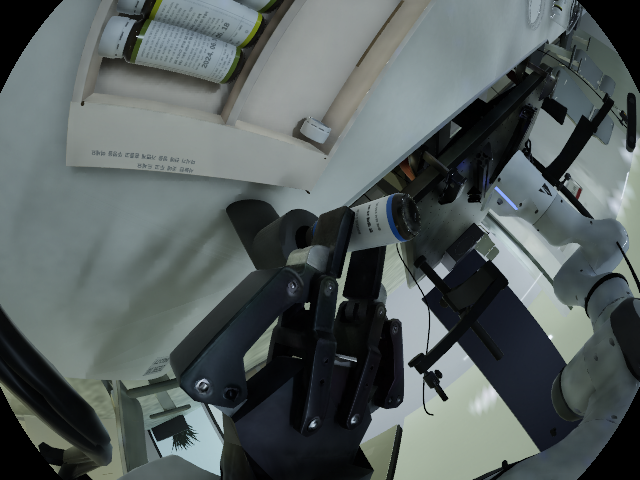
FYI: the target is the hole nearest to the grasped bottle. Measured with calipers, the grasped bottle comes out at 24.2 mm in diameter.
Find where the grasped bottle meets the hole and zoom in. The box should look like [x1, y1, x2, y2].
[230, 140, 430, 340]
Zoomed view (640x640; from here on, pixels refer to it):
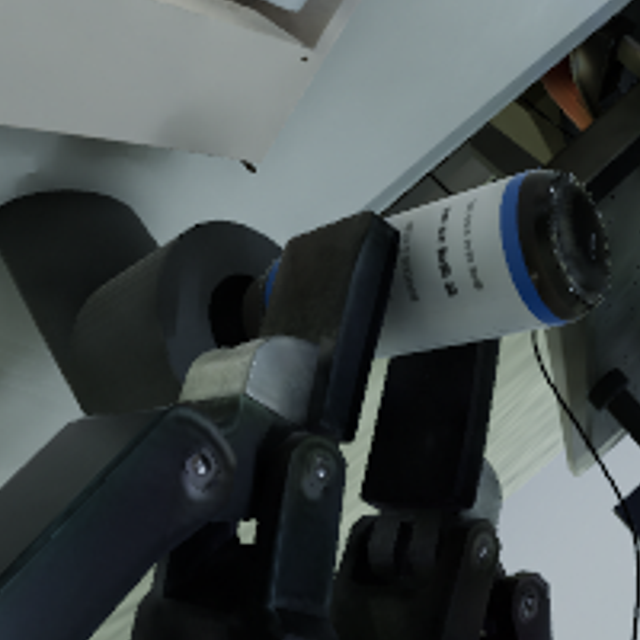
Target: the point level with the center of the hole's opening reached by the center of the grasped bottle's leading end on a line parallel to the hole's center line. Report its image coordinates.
(249, 330)
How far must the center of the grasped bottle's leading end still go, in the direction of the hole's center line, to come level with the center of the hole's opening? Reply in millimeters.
9 mm
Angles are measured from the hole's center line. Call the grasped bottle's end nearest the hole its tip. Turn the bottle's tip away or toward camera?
toward
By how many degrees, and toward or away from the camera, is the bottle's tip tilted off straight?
8 degrees, away from the camera.
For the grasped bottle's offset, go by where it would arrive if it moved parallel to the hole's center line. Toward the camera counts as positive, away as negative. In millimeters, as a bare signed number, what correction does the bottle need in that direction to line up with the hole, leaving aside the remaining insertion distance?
-2
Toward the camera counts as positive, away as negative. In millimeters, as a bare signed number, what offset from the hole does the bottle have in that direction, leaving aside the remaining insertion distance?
2
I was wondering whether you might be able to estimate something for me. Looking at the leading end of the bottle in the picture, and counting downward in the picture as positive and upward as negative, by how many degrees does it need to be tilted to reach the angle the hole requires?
+7°
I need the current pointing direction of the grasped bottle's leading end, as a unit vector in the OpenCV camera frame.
[-0.66, 0.17, 0.73]
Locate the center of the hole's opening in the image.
(254, 328)
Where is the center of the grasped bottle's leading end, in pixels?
(276, 317)
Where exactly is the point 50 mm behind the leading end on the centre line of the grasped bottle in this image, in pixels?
(474, 266)
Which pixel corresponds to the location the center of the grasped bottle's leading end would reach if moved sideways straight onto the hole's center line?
(281, 315)
